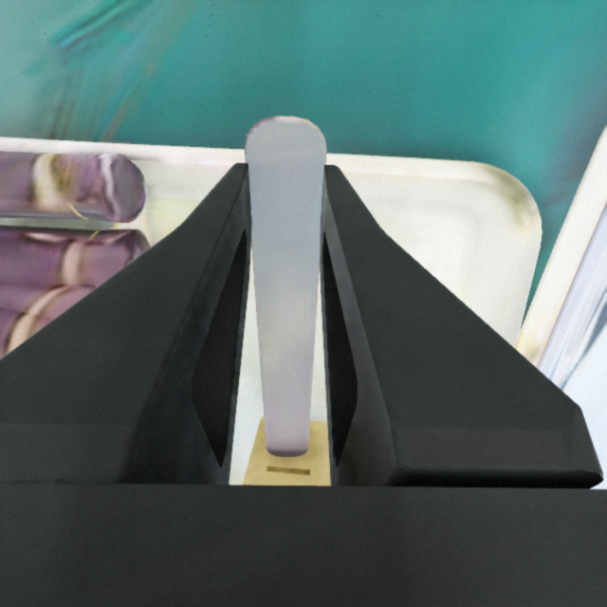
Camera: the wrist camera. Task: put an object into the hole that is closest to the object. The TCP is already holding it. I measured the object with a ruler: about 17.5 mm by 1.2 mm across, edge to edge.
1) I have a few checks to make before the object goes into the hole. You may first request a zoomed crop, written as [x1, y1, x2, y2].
[180, 330, 350, 500]
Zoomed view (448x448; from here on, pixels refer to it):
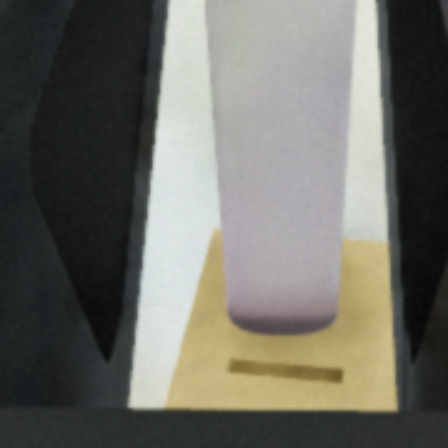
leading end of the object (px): (282, 332)
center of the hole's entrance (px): (284, 370)
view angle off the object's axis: 26.1°
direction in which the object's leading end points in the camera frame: [-0.02, 0.69, 0.72]
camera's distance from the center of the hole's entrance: 21.1 cm
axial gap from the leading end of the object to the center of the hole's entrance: 1.9 mm
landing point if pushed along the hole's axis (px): (283, 339)
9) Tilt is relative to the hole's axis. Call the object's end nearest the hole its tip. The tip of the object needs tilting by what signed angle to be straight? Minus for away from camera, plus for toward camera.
+9.3°
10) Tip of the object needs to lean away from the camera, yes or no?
No
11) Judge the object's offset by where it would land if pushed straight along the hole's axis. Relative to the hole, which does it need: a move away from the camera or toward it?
toward
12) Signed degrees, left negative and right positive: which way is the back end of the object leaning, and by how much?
+3.8°
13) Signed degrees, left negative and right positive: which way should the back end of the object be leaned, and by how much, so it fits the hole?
-3.8°
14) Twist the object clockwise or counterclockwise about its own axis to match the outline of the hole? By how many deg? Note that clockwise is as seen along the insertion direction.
clockwise, 8.4°
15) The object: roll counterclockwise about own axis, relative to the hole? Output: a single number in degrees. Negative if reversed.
8.4
